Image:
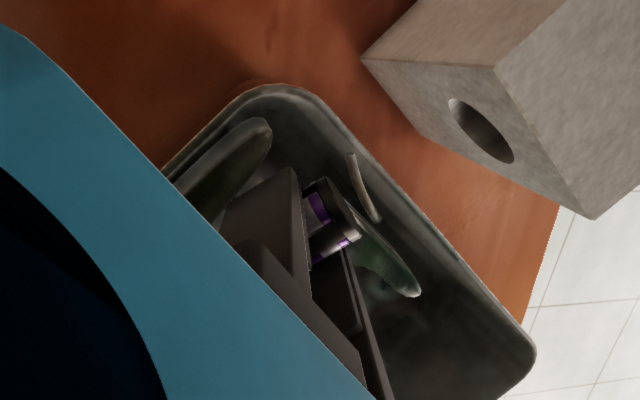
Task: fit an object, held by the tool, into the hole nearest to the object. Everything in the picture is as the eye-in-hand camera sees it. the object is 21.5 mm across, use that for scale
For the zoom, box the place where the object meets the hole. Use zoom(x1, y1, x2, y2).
zoom(270, 30, 590, 350)
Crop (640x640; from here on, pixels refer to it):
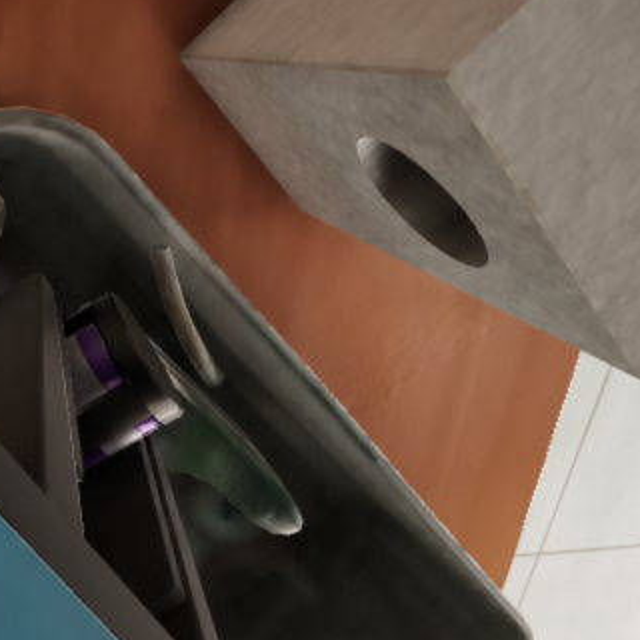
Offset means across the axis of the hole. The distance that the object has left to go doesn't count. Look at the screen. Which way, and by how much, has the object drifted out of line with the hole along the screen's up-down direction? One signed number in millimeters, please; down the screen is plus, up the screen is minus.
-10 mm
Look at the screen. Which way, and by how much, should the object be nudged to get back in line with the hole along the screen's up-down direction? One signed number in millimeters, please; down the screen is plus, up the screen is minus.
+10 mm
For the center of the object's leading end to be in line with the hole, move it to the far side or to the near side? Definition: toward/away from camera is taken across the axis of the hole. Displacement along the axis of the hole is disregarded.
near side
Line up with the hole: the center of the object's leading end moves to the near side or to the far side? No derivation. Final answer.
near side
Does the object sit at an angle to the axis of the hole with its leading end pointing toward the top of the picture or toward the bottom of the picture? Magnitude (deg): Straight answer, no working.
11 degrees down
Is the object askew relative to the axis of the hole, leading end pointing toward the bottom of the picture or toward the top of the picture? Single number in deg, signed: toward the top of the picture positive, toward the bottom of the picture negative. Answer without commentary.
-11
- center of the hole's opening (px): [419, 203]
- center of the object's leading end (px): [148, 351]
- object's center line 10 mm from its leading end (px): [92, 384]
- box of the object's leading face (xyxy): [111, 290, 185, 412]
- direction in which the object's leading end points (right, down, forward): [0.85, -0.51, -0.15]
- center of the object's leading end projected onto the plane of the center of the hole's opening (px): [365, 154]
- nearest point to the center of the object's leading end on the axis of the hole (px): [194, 403]
